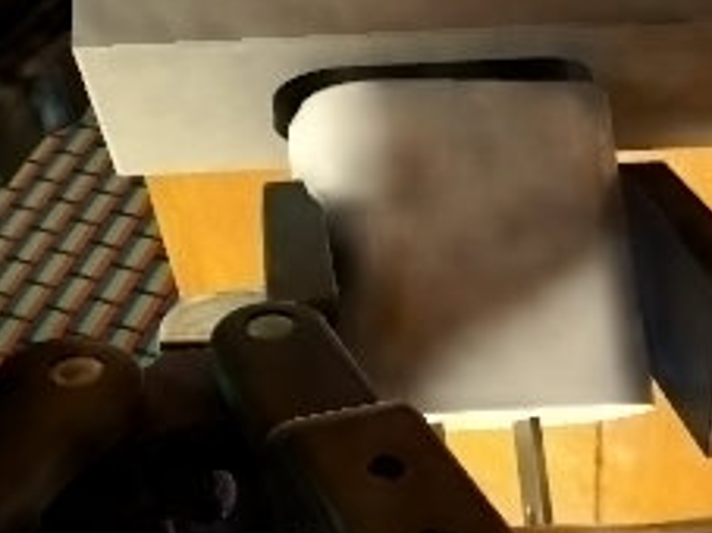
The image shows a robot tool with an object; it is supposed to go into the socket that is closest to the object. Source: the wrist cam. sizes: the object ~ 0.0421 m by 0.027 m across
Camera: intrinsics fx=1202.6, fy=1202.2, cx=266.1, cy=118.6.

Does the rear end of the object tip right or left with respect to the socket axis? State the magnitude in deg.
0 degrees
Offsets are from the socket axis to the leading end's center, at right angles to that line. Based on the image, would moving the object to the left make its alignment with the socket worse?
No
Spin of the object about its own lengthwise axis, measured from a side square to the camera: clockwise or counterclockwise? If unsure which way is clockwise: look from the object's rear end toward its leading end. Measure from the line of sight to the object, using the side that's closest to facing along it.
Clockwise
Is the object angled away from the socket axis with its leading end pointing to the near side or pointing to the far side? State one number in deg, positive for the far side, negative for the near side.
-4
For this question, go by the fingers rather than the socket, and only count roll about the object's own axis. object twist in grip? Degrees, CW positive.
+10°
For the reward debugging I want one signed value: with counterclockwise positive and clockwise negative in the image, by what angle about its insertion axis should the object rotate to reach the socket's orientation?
10°
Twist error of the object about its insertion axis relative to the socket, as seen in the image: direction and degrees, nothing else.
clockwise 10°
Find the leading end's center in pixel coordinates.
(444, 114)
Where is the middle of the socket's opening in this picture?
(428, 105)
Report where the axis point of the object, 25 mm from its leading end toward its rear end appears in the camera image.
(464, 293)
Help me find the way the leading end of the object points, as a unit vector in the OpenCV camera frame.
[-0.06, -0.95, 0.32]
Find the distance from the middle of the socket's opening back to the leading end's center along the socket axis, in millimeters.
1.5 mm
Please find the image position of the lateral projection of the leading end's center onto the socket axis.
(429, 115)
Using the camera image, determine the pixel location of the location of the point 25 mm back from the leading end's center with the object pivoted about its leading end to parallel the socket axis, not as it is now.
(464, 290)
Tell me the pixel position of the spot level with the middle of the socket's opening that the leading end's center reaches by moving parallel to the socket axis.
(443, 104)
